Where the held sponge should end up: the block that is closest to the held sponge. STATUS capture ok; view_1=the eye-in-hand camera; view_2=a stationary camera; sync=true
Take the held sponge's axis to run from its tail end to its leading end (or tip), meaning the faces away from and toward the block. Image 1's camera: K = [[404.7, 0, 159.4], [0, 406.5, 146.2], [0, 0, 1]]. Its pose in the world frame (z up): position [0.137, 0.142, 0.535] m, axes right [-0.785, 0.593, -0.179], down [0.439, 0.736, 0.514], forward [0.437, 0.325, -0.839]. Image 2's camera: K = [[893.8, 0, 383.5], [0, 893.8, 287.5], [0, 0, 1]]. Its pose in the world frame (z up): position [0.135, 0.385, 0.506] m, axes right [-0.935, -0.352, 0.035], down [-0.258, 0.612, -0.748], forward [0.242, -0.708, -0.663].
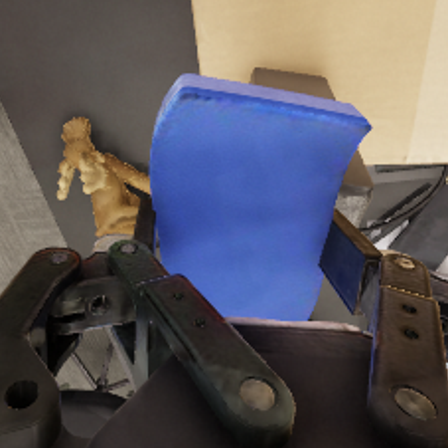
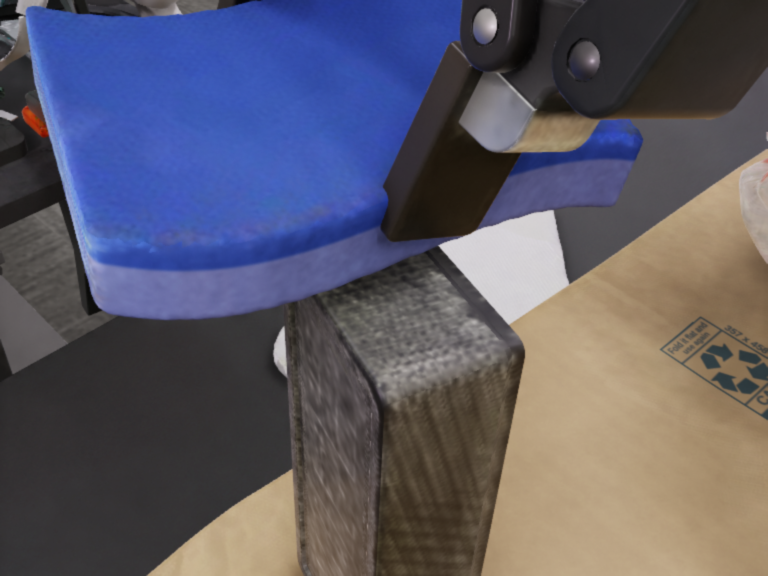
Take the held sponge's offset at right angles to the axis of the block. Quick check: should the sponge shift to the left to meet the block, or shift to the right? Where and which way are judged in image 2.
It should shift to the right.
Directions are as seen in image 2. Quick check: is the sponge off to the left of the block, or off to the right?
It's off to the left.
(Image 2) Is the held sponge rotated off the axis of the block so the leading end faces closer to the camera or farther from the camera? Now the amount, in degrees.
farther, 5°
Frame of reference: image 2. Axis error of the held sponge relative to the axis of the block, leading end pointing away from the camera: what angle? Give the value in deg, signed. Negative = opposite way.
+5
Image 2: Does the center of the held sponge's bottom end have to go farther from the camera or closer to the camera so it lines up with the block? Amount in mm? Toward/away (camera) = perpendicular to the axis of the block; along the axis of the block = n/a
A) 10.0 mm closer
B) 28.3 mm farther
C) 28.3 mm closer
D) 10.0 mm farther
C
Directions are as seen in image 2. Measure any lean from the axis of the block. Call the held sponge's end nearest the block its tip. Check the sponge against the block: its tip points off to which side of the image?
Left
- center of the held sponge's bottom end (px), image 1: (235, 210)
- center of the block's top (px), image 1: (306, 208)
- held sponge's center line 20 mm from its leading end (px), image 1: (242, 242)
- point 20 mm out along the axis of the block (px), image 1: (313, 240)
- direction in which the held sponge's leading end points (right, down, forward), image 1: [0.04, -0.46, 0.89]
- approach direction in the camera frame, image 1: [0.18, -0.51, 0.84]
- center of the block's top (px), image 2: (395, 288)
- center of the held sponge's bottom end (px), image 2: (334, 156)
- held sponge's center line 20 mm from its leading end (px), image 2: (347, 77)
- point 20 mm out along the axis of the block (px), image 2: (400, 206)
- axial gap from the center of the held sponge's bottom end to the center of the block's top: 11.9 mm
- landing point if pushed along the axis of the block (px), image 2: (334, 202)
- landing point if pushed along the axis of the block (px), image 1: (235, 193)
